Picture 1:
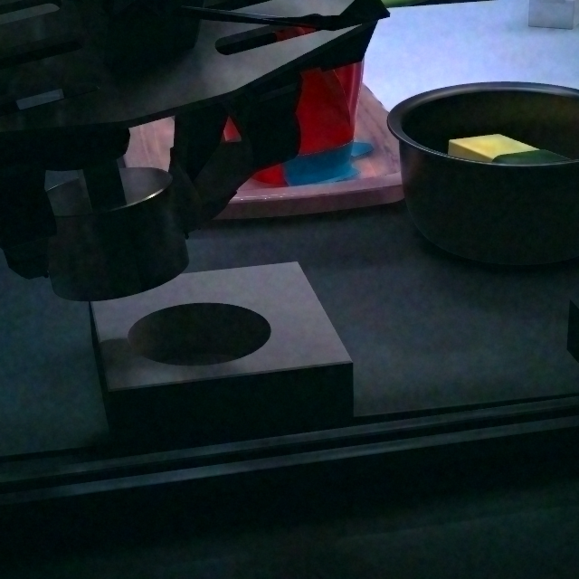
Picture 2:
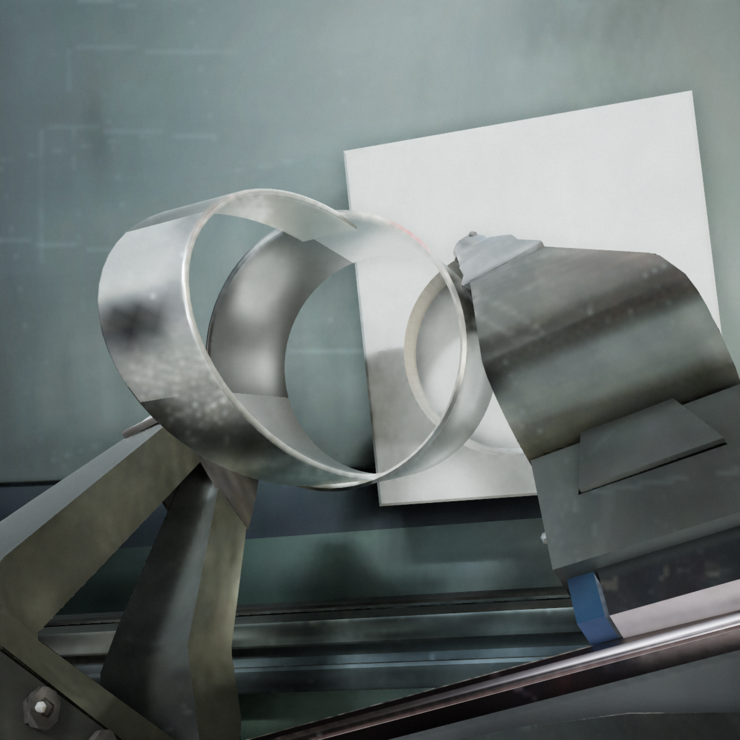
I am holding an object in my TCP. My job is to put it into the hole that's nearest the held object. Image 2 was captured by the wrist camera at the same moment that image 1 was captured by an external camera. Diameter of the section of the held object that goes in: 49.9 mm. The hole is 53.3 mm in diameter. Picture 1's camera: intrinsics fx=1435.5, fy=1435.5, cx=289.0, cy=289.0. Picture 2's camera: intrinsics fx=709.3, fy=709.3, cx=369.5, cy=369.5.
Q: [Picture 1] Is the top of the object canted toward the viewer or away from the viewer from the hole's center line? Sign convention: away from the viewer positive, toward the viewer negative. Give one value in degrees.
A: 3.4

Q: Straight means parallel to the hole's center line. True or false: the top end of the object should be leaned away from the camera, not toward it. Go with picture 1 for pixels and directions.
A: False

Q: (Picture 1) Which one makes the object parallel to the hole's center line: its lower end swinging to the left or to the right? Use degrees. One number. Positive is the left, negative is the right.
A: 8.2

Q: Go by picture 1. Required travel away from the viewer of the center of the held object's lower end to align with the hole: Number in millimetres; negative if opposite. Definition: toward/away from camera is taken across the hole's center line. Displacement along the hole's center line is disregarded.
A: 3.9

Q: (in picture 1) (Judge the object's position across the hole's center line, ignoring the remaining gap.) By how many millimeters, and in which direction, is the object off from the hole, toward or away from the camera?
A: 3.9 mm toward the camera

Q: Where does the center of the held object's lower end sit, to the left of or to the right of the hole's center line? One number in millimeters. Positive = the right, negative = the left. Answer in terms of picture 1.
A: -26.9

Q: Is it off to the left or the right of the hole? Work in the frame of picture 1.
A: left
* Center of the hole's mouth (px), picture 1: (199, 332)
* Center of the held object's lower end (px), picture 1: (121, 273)
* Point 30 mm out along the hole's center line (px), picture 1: (195, 258)
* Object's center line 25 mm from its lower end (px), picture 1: (106, 208)
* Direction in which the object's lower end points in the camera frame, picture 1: [0.17, 0.91, 0.37]
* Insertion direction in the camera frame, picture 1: [0.03, 0.91, 0.41]
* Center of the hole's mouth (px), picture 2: (509, 349)
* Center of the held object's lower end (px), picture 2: (383, 363)
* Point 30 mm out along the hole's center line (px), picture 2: (507, 343)
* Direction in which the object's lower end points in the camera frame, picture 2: [0.34, 0.08, 0.94]
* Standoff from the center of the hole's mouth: 27.9 mm
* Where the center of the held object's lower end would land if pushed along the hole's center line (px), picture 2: (403, 366)
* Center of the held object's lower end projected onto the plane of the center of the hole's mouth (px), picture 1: (126, 342)

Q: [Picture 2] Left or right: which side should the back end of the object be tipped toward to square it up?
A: Right

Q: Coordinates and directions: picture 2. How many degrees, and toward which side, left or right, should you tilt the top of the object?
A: 8.2 degrees, right

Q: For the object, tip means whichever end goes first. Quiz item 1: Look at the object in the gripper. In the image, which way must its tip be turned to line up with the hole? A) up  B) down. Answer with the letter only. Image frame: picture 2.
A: A

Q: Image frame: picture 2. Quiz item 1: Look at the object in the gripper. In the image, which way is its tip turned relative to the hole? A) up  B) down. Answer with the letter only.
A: B
